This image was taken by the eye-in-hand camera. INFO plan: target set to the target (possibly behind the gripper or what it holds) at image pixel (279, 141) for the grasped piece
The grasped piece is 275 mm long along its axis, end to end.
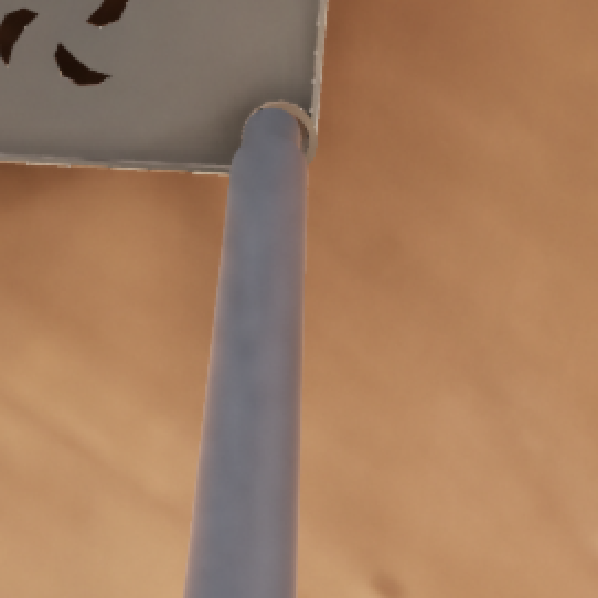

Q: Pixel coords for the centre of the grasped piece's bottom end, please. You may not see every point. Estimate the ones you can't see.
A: [271, 135]
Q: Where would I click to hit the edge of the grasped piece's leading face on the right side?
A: [301, 136]
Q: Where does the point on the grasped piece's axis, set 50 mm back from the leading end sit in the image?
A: [264, 242]
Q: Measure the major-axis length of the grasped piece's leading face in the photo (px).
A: 58 px
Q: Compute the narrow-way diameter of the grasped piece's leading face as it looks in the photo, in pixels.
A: 55 px
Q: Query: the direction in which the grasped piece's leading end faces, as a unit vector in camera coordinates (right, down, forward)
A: [0.05, -0.62, 0.79]
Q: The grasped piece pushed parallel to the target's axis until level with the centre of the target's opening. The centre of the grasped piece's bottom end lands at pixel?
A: [270, 130]
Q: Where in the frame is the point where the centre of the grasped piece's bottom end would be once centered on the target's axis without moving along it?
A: [280, 146]
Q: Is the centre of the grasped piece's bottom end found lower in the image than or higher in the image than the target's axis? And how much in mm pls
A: higher, 2.4 mm
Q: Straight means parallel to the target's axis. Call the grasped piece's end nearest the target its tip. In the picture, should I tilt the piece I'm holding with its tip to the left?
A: Yes
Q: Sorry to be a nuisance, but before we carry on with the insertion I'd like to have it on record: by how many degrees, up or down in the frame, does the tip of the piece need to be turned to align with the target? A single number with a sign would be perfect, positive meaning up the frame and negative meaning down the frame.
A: -13°
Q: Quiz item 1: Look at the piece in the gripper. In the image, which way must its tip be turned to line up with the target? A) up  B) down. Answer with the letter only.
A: B
